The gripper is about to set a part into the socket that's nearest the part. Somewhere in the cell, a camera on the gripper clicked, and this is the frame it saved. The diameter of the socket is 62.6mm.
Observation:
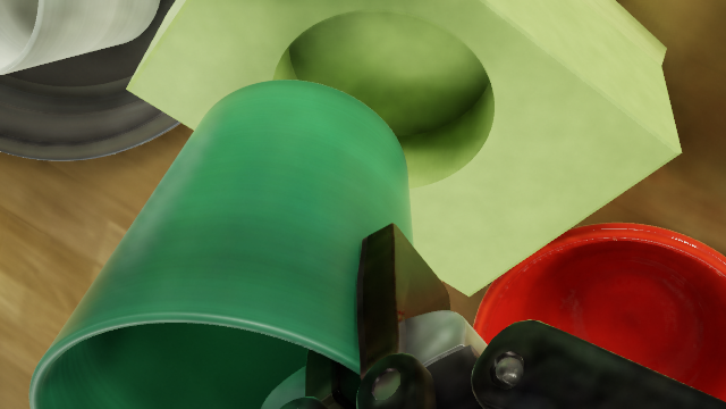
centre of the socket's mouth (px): (381, 108)
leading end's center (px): (301, 166)
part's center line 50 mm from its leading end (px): (263, 313)
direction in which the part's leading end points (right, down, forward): [0.11, -0.67, 0.73]
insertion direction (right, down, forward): [0.12, -0.70, 0.71]
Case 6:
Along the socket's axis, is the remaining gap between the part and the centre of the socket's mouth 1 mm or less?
no
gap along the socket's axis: 25.6 mm
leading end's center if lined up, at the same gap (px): (371, 168)
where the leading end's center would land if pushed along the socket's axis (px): (316, 106)
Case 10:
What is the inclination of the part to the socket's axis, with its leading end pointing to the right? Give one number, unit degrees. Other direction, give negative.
0
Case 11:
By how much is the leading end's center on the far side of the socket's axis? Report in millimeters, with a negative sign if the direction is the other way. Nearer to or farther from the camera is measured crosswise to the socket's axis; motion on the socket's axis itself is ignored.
4.4
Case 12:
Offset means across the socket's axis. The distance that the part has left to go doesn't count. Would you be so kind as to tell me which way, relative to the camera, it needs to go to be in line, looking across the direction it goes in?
Toward the camera
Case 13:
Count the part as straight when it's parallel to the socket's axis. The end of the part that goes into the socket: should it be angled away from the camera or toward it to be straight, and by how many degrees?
Toward the camera, 2°
